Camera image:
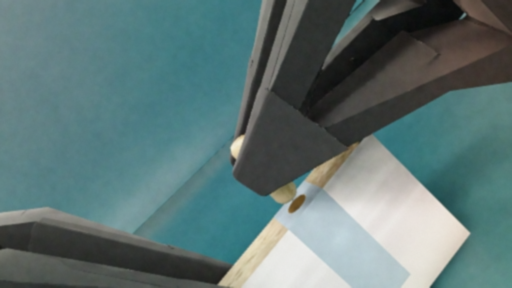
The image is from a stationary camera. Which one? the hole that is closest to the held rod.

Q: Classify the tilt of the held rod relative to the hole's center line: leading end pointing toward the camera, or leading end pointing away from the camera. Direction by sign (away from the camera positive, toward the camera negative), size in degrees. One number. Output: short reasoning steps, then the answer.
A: If it were straight, the held rod would be seen about 68° from end-on
It's seen about 58° from end-on
Its tail end leans 68 - 58 = 10° toward the camera, so its leading end points away from the camera
Final answer: +10
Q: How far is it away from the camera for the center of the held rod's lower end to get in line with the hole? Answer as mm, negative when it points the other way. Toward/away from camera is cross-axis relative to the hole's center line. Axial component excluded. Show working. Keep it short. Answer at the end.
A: Leading end at (288, 195), hole at (296, 203)
Gap along the axis ≈ 6.8 mm
Pushed straight in, it lands at (303, 209)
Its miss has a component of 8.4 px toward the camera
Scale that way ≈ 1.25 px/mm
Offset = 8.4 / 1.25 = 6.7 mm
Final answer: +6.7
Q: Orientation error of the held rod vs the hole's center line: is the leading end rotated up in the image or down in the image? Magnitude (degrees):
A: 5° down
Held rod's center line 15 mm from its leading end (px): (259, 164)
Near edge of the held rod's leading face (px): (293, 200)
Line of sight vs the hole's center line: 67°
